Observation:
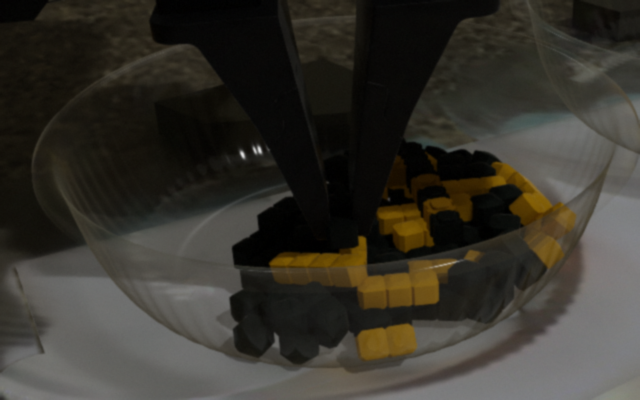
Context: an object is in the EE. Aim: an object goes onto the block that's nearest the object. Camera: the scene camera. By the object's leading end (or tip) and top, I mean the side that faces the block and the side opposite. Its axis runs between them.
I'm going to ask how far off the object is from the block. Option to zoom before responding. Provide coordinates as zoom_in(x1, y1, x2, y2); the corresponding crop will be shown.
zoom_in(300, 180, 410, 290)
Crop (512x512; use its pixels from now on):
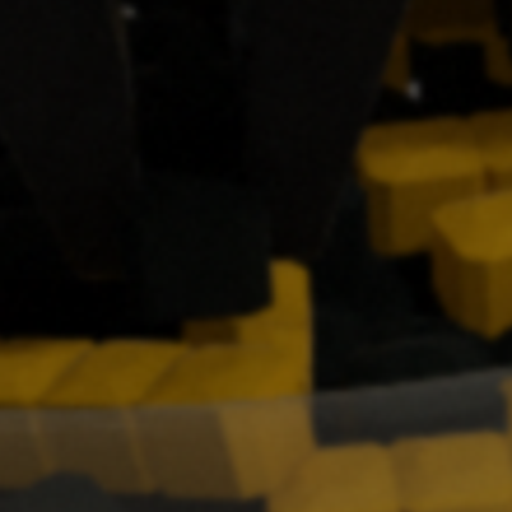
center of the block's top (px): [243, 311]
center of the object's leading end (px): [198, 238]
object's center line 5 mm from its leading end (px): [191, 160]
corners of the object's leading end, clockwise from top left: [127, 166], [265, 155], [274, 316], [125, 327]
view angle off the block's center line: 58°
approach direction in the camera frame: [0.07, 0.87, 0.49]
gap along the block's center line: 7.0 mm
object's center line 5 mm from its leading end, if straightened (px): [193, 164]

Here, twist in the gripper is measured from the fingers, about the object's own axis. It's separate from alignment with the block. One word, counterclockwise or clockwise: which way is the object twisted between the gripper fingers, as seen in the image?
clockwise

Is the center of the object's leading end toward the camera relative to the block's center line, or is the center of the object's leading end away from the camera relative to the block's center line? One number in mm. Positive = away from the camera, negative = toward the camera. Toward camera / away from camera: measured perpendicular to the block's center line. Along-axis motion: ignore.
-2.8

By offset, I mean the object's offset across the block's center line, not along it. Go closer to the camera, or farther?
Farther.

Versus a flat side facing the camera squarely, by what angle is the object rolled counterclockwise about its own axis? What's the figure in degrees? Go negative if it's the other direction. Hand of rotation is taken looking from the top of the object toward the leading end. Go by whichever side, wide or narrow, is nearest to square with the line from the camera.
-1

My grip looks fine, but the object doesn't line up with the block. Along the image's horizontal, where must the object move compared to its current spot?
To the right of it.

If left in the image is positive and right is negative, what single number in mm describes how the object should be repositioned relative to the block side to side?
-2.4 mm

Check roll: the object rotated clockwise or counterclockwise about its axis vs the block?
counterclockwise

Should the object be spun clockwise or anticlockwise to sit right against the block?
clockwise

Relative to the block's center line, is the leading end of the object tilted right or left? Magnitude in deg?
right, 1°

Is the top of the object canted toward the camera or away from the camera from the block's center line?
away
